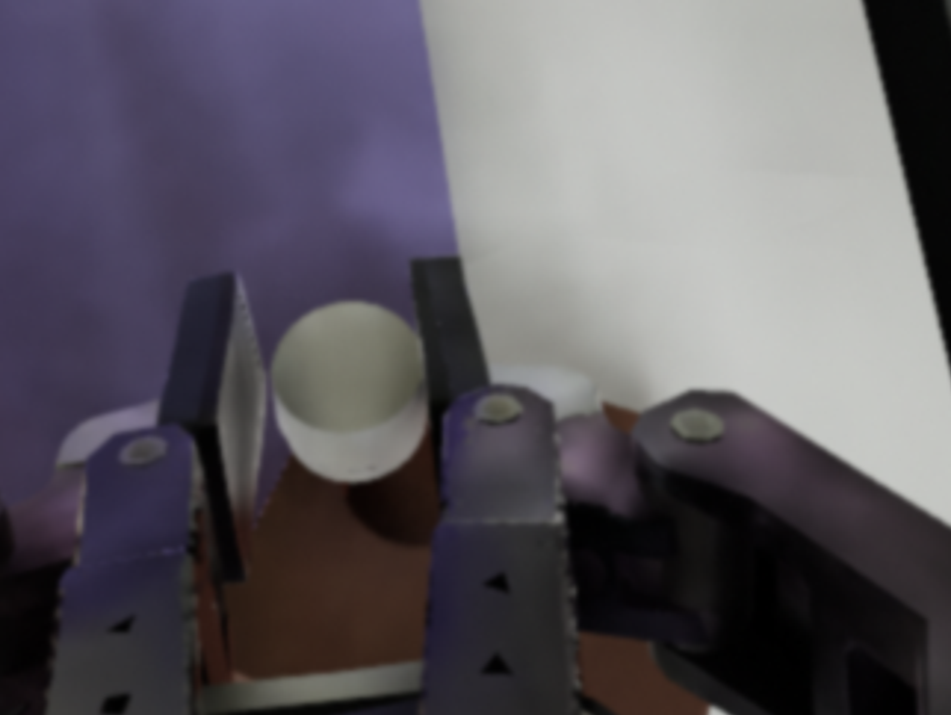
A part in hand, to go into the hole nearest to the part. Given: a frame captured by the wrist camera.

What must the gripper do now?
Move the part 8.2 mm right and 4.3 mm towards the camera. Then guide it straight in.
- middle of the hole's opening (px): [419, 471]
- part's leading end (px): [355, 416]
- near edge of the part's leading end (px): [362, 482]
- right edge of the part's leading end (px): [427, 406]
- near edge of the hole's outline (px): [429, 545]
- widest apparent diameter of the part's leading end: 143 px
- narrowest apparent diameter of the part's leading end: 126 px
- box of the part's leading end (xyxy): [285, 355, 427, 482]
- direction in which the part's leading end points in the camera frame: [0.08, 0.73, 0.68]
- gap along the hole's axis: 9.8 mm
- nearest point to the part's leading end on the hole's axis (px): [415, 435]
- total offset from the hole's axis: 9.3 mm
